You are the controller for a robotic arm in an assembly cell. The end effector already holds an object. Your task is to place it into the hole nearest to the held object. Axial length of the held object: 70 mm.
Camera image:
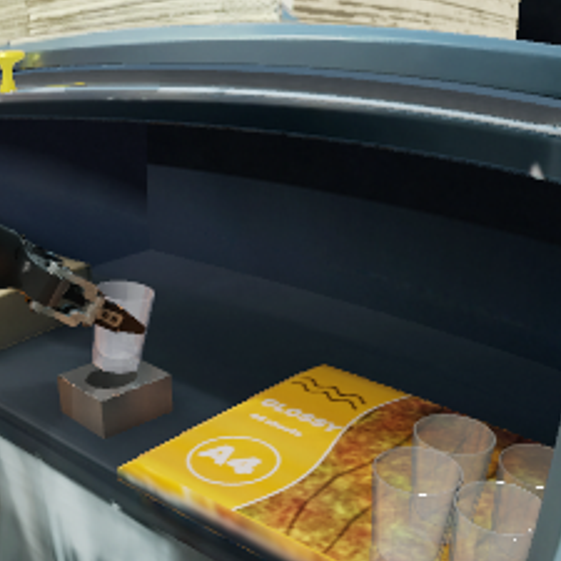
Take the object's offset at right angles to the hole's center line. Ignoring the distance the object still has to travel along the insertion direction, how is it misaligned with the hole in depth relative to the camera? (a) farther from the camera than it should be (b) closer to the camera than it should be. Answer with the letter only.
a

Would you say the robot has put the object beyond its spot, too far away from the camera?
Yes

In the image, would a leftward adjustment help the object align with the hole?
Yes

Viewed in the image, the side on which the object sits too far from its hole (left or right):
Right

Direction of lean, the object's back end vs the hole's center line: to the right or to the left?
right

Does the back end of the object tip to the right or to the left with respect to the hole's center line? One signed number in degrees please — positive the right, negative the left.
10
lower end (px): x=116, y=364
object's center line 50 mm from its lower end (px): x=122, y=312
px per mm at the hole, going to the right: 1.1
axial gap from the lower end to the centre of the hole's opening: 3.1 mm
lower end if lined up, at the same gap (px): x=111, y=374
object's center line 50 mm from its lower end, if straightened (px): x=112, y=311
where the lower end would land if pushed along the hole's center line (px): x=116, y=367
